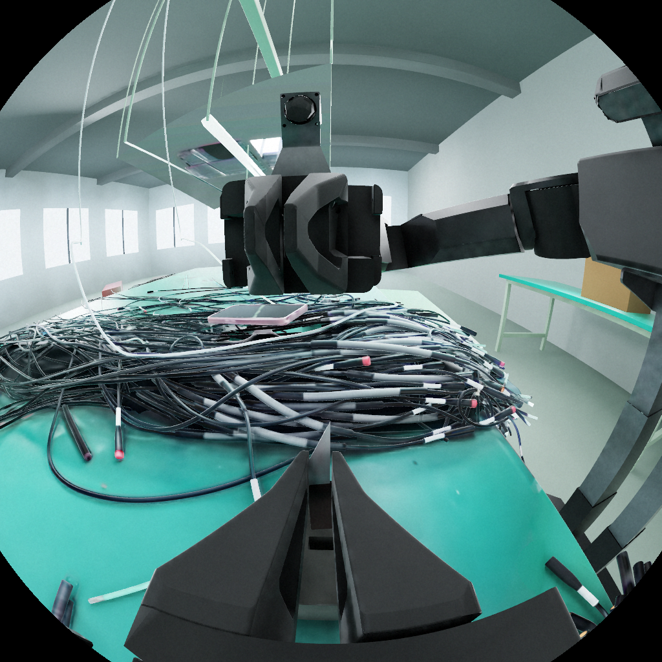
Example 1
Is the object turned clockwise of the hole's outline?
No.
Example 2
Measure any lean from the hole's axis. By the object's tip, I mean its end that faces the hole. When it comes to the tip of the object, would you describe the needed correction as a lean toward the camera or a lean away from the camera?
Away
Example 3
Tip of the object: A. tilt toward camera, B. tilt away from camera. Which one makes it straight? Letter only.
B
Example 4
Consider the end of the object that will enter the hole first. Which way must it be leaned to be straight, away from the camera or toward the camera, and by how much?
Away from the camera, 3°
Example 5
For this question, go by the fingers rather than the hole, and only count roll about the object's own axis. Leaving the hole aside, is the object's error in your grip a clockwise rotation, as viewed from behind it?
No
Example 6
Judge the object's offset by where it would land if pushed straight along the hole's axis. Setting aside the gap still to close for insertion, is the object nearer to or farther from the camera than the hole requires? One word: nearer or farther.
farther
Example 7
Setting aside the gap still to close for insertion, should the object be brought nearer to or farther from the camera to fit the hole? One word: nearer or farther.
nearer
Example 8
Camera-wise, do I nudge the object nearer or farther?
nearer
